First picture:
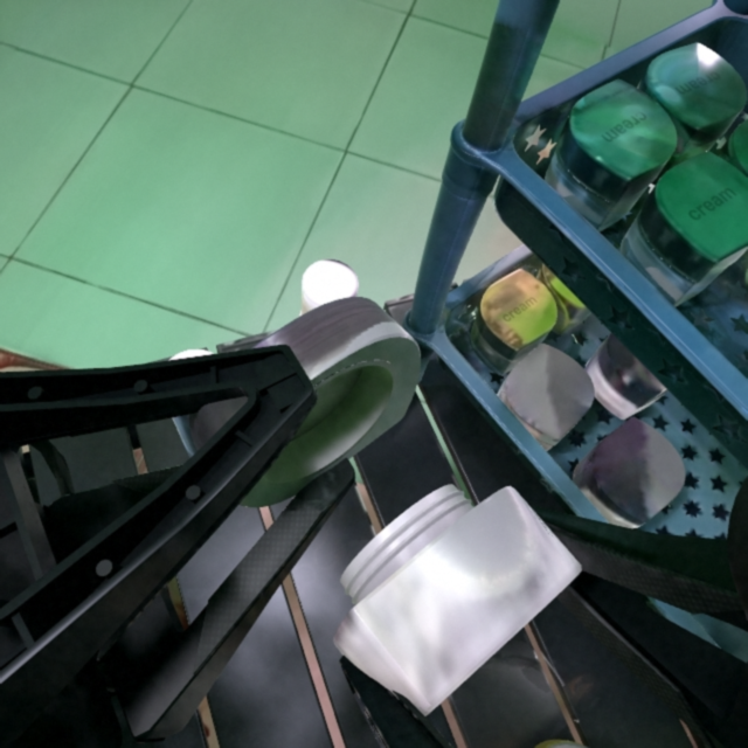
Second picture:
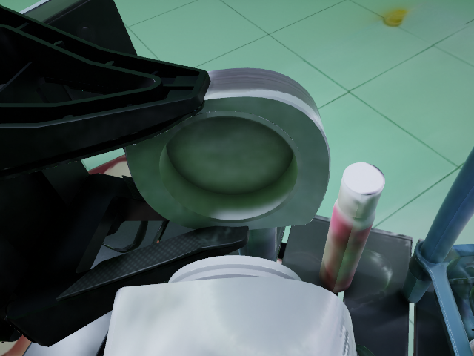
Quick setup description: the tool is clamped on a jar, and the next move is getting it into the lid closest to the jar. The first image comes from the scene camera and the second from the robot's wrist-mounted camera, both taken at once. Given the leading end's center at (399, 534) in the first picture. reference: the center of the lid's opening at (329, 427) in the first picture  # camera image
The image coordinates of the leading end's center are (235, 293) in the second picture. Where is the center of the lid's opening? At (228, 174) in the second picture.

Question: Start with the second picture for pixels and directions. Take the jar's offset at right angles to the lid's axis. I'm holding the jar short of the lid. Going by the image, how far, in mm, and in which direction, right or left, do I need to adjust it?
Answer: 3.6 mm, left
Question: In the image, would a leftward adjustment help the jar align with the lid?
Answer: Yes
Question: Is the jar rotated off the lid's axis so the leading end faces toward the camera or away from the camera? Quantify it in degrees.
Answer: Toward, 3.1°
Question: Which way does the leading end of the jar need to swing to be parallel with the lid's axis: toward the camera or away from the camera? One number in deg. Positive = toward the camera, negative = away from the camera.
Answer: -3.1
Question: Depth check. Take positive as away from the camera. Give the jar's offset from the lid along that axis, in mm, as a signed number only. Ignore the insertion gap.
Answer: +18.9
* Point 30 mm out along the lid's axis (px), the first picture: (412, 526)
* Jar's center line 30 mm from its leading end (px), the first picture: (484, 638)
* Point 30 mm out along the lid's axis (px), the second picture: (221, 266)
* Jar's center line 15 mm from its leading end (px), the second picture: (234, 352)
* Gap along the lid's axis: 25.0 mm
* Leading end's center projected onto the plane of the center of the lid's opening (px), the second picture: (238, 220)
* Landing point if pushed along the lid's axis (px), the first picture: (337, 459)
